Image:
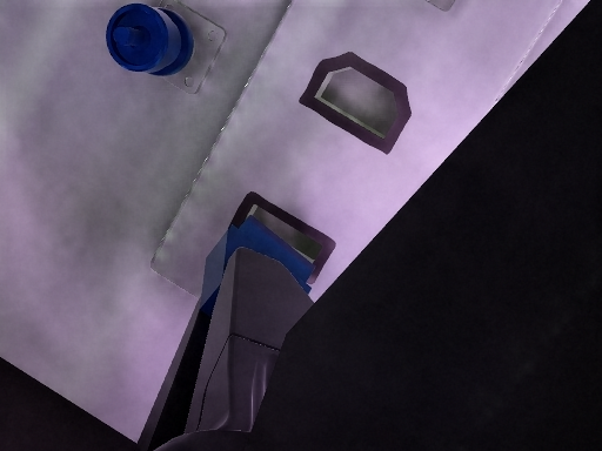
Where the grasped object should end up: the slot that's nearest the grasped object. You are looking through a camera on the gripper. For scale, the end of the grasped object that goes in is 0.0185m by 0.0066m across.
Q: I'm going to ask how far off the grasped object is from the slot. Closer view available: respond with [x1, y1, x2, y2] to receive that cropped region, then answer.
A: [190, 120, 370, 300]
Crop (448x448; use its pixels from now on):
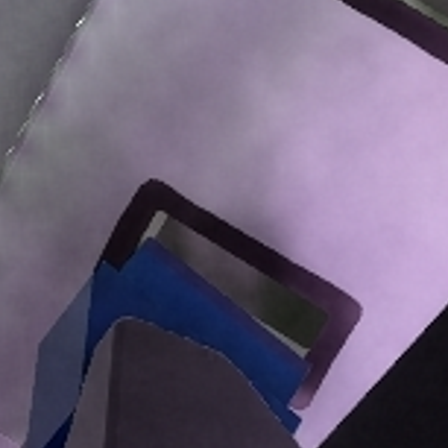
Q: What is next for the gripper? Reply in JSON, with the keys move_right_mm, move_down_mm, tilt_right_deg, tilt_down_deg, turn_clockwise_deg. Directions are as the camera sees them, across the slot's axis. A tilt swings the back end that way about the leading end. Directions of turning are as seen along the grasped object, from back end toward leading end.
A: {"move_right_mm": -0.6, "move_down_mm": -0.8, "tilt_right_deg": 8, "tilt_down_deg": -14, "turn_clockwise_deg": -9}
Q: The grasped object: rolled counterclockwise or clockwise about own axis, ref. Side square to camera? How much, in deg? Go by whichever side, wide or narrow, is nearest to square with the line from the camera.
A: Clockwise, 3°
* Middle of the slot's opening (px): [225, 293]
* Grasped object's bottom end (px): [211, 324]
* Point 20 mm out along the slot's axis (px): [179, 343]
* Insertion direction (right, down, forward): [0.16, -0.19, 0.97]
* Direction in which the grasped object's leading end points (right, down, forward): [0.30, -0.43, 0.85]
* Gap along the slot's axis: 9 mm
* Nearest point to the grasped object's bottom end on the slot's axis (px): [204, 315]
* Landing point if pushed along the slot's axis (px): [231, 301]
